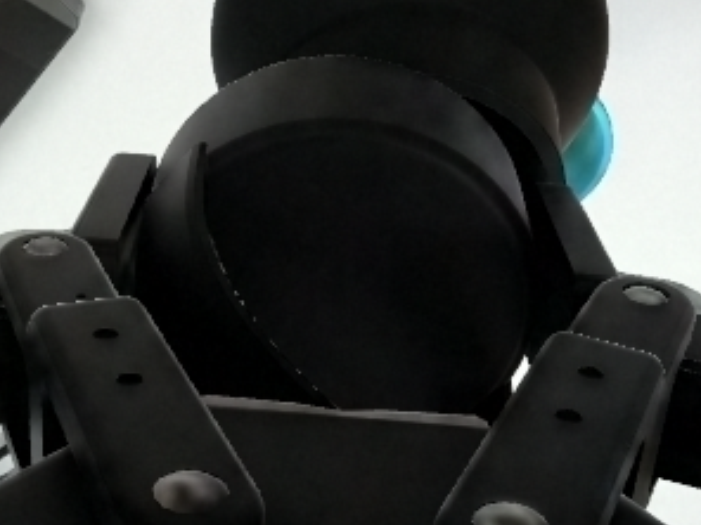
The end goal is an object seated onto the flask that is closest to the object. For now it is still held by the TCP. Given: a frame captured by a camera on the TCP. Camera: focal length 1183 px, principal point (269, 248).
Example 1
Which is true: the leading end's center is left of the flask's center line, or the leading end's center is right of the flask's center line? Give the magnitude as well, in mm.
left, 11.4 mm
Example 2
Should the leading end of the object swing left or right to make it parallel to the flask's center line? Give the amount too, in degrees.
right, 2°
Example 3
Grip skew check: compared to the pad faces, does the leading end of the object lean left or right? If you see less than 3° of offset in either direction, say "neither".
neither
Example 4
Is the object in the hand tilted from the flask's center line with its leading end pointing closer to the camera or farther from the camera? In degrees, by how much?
farther, 13°
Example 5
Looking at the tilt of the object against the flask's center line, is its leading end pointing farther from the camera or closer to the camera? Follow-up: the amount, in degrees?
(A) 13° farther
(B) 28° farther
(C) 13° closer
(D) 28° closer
A
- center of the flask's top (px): (405, 199)
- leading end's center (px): (334, 226)
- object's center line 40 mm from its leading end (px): (331, 381)
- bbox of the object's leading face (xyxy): [150, 54, 522, 372]
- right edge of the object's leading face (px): (522, 229)
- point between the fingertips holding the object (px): (335, 213)
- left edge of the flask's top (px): (248, 194)
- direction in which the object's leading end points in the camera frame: [0.06, -0.53, 0.84]
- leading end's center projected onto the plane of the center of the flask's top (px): (336, 193)
